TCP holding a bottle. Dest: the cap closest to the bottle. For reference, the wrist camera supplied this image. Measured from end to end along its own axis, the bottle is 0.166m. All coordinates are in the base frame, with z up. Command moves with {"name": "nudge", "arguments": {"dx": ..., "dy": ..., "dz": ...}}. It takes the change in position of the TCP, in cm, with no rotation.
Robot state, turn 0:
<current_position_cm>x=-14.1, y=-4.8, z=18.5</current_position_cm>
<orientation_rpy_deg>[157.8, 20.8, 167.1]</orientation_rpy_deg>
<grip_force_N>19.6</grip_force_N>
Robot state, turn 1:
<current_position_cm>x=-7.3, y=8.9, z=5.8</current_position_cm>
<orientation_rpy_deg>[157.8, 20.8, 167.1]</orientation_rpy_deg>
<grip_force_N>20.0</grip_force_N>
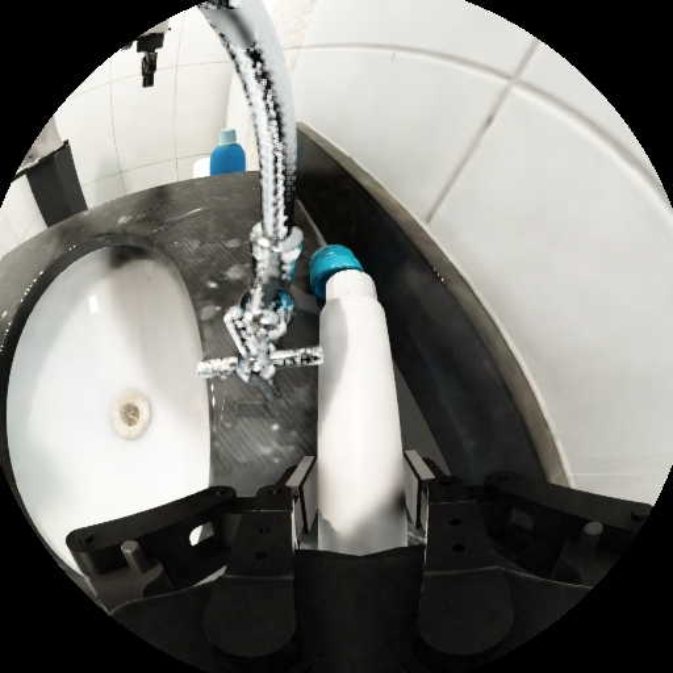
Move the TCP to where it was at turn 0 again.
{"name": "nudge", "arguments": {"dx": -6.8, "dy": -13.7, "dz": 12.7}}
